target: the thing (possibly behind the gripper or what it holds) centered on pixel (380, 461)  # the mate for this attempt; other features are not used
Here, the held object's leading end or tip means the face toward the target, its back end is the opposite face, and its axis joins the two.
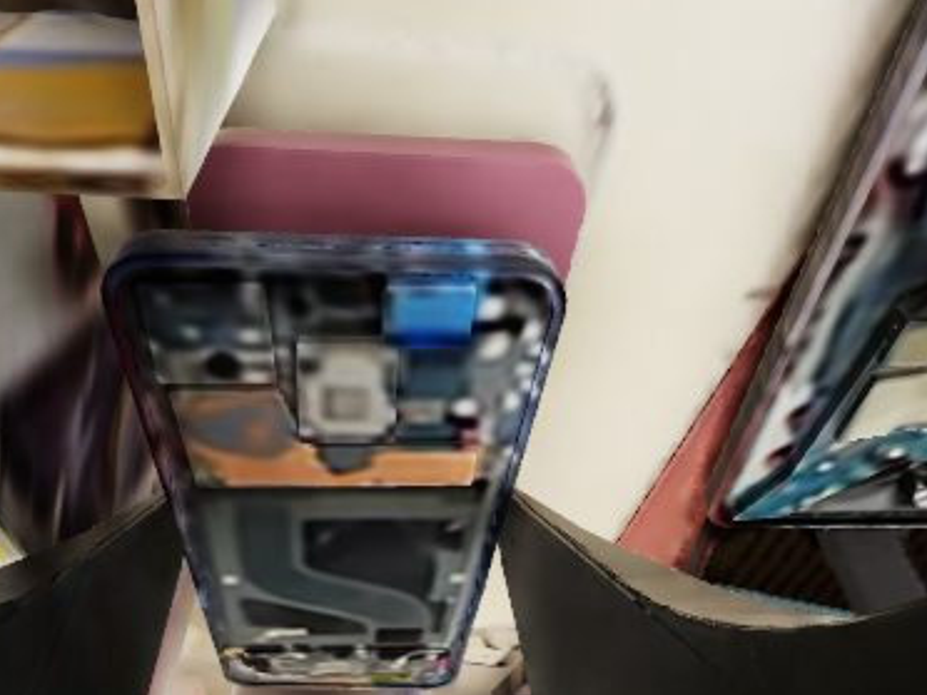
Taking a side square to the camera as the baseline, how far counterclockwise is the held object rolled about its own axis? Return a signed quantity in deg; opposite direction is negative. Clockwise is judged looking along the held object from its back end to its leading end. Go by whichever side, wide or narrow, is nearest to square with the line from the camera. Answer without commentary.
1

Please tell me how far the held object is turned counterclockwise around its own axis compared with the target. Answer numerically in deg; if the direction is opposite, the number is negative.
0

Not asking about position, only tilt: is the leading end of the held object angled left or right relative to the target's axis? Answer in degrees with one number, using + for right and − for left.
-4

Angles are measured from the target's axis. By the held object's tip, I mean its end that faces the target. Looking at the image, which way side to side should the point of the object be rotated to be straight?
Right

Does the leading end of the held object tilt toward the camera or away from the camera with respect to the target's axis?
Away

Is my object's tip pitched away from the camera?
Yes.

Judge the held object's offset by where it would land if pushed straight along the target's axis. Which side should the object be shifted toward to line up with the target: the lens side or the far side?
the lens side

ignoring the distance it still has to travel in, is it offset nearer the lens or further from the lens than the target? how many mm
further from the lens, 7.8 mm
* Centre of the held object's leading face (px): [340, 526]
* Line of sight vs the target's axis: 52 degrees
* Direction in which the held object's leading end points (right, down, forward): [-0.02, -0.70, 0.71]
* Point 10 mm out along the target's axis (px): [378, 493]
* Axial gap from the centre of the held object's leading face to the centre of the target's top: 15.1 mm
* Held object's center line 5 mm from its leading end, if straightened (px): [339, 544]
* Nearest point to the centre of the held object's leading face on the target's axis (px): [377, 511]
